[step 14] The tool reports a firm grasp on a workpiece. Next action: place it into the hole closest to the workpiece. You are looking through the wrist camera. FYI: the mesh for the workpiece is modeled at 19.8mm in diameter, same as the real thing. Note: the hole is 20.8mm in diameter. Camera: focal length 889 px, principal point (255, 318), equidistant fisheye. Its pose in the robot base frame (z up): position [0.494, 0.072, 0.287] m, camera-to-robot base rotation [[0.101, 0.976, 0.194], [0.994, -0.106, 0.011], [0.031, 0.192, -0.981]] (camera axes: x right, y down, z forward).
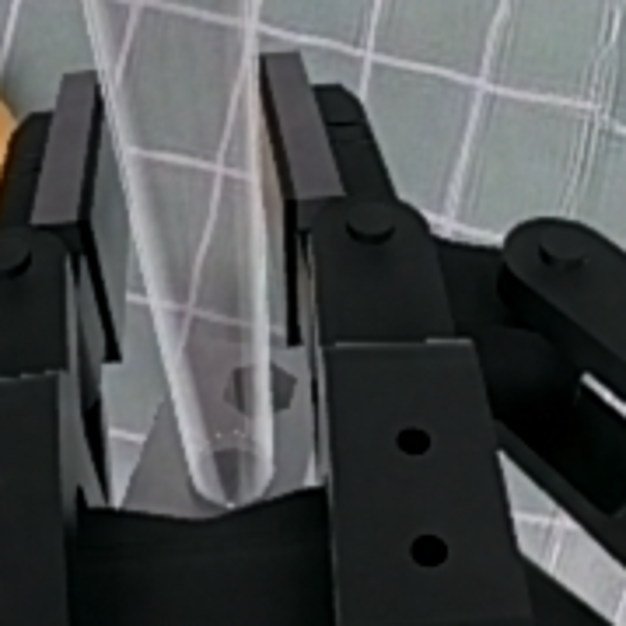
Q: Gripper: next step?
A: Swing the workpiece's back end 12.5° farther from the camera, pivoting on its leading end. Move the workpiece 1 mm left and 1 mm closer to the camera. Then push it straight in.
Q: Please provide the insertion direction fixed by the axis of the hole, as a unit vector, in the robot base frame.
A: [0.83, 0.00, -0.55]
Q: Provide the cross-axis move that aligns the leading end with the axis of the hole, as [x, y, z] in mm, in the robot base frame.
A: [0.7, -1.1, 1.0]
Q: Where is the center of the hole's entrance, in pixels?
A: (229, 482)
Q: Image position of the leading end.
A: (232, 468)
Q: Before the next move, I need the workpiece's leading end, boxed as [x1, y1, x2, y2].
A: [191, 432, 272, 506]
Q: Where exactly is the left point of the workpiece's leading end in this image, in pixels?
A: (191, 474)
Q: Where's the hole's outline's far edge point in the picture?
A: (224, 449)
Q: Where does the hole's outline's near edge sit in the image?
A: (235, 518)
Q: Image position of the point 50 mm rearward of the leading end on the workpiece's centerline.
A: (217, 366)
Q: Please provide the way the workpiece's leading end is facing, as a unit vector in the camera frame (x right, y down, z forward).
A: [0.03, 0.54, 0.84]
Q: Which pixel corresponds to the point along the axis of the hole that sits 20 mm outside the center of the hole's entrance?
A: (221, 432)
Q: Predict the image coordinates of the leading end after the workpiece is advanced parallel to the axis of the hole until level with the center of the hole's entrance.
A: (233, 478)
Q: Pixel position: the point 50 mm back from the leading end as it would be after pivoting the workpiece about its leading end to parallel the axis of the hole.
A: (210, 322)
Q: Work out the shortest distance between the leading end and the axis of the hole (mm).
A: 2 mm
